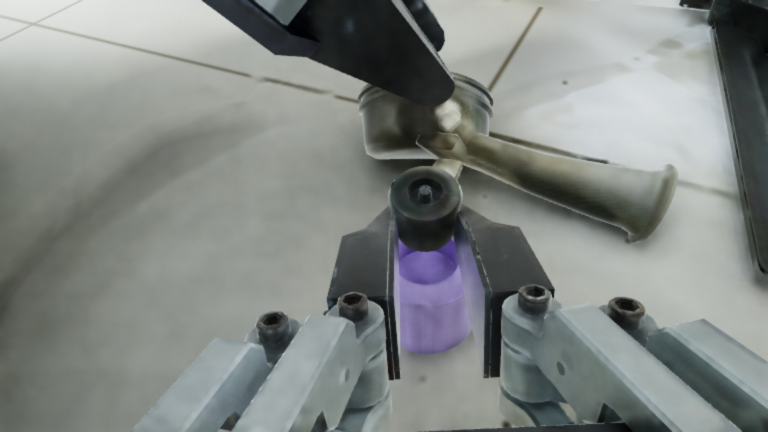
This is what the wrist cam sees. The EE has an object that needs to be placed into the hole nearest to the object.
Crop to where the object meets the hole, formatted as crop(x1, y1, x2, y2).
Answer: crop(350, 140, 530, 320)
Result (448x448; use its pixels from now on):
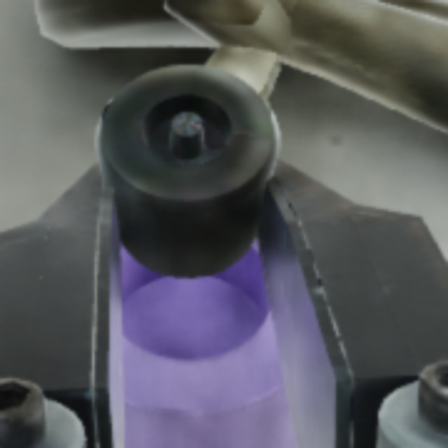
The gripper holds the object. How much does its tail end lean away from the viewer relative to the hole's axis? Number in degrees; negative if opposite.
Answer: -7
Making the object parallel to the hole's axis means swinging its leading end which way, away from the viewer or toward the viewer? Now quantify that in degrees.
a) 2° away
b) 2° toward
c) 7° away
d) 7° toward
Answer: d
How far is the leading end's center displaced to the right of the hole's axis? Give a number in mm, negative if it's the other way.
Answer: 0.1
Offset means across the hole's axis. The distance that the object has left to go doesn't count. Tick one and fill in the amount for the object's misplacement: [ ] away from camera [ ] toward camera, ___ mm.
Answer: Toward camera, 2.6 mm
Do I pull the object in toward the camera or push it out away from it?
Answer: Push it out away from the camera, 2.6 mm.
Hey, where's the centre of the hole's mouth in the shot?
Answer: (187, 288)
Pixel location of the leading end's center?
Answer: (186, 222)
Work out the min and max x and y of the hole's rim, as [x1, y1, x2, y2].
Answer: [102, 223, 272, 360]
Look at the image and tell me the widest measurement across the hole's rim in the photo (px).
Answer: 170
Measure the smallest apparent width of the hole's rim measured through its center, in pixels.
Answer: 136
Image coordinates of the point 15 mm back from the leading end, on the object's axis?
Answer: (186, 150)
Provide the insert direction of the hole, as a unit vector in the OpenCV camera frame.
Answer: [0.08, 0.66, 0.74]
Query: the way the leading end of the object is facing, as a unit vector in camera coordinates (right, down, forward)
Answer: [0.07, 0.57, 0.82]
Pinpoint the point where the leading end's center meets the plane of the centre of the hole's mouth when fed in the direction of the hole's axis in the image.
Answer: (188, 303)
